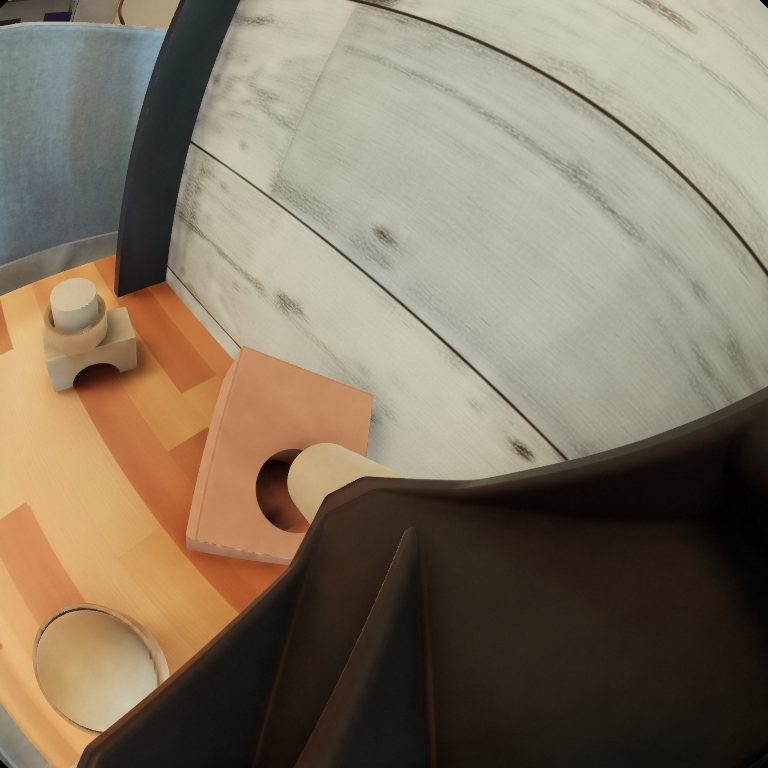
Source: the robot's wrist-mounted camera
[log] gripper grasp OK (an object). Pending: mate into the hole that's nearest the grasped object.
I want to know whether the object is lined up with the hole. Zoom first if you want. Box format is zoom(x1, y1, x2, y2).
zoom(200, 370, 410, 580)
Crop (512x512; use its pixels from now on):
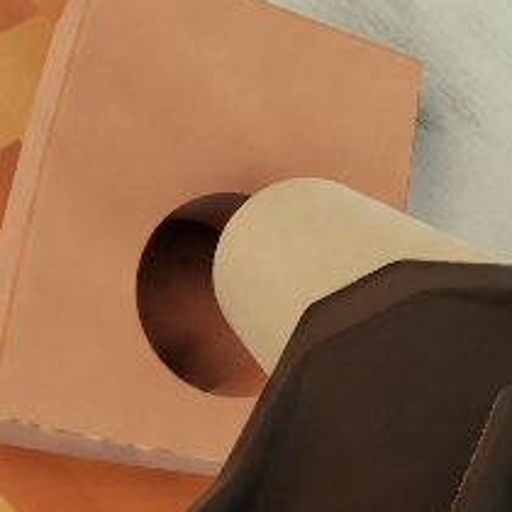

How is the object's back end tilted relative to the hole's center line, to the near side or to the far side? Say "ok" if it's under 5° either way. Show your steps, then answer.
Leading end at [304, 268]
10 mm back along its center line: [324, 286]
If it were straight, that would be at [333, 261]
The difference has a component of 12.5 px to the near side
At about 6.14 px/mm, that's 12.5 / 6.14 = 2.0 mm
Its back end leans asin(2.0 / 10) = 12° that way, so its leading end points to the far side
Final answer: Near side

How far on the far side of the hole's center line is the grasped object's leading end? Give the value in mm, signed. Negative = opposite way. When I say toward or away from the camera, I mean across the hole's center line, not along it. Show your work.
Leading end at [304, 268], hole at [236, 294]
Gap along the axis ≈ 9.6 mm
Pushed straight in, it lands at [278, 275]
Its miss has a component of 46.2 px to the far side
Scale that way ≈ 5.68 px/mm
Offset = 46.2 / 5.68 = 8.1 mm
Final answer: 8.1

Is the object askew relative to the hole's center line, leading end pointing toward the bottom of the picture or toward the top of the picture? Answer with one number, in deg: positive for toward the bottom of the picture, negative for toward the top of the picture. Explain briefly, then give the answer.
Leading end at [304, 268]
10 mm back along its center line: [324, 286]
If it were straight, that would be at [333, 261]
The difference has a component of 22.0 px toward the bottom of the picture
At about 6.92 px/mm, that's 22.0 / 6.92 = 3.2 mm
Its back end leans asin(3.2 / 10) = 19° that way, so its leading end points toward the top of the picture
Final answer: -19

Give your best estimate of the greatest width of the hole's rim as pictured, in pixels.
207 px

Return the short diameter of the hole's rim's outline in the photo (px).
190 px

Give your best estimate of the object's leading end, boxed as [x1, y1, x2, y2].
[212, 177, 389, 356]

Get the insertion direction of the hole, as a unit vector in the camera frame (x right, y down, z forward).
[-0.56, 0.33, 0.76]

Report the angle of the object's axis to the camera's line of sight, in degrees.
23°

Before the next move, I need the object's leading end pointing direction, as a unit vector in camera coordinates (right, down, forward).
[-0.44, -0.01, 0.90]

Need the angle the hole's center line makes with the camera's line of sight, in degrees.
22°
